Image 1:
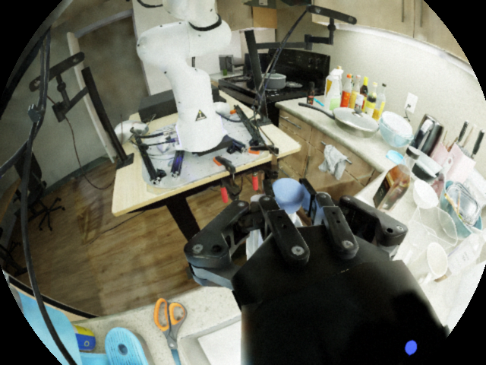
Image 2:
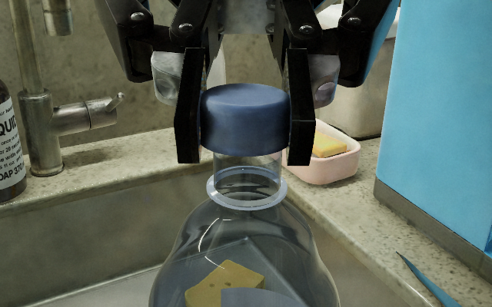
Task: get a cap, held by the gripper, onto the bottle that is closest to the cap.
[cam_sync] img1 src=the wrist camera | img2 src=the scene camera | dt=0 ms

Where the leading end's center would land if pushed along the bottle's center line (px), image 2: (243, 187)

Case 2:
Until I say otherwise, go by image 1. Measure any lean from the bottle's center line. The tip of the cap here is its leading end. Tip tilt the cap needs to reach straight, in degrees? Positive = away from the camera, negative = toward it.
-3.7°

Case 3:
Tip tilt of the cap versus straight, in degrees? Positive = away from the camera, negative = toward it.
+3.7°
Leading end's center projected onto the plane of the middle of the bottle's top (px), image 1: (283, 212)
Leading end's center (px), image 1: (285, 200)

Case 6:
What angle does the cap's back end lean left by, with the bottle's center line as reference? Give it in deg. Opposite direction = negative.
-1.2
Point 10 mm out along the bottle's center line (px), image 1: (283, 208)
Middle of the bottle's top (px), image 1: (282, 214)
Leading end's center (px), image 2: (244, 138)
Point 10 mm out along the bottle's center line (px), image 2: (247, 158)

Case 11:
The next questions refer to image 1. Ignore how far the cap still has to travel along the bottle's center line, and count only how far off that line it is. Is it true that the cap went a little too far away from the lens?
Yes
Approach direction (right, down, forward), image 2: [-0.02, 0.89, 0.45]

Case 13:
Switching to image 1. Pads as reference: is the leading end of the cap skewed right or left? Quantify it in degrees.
0.0°
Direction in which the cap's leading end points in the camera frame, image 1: [0.06, 0.66, 0.75]
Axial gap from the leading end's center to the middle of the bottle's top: 19.3 mm
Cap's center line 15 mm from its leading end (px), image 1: (287, 190)

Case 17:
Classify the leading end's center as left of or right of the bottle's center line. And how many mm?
Right, 0.3 mm

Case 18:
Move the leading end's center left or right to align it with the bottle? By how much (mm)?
Left, 0.3 mm
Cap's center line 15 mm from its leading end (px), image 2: (245, 96)
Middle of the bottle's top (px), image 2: (247, 182)

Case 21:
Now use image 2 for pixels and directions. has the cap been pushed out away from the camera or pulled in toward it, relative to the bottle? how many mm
pulled in toward the camera, 3.1 mm

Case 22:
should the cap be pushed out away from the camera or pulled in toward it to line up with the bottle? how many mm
pushed out away from the camera, 3.1 mm
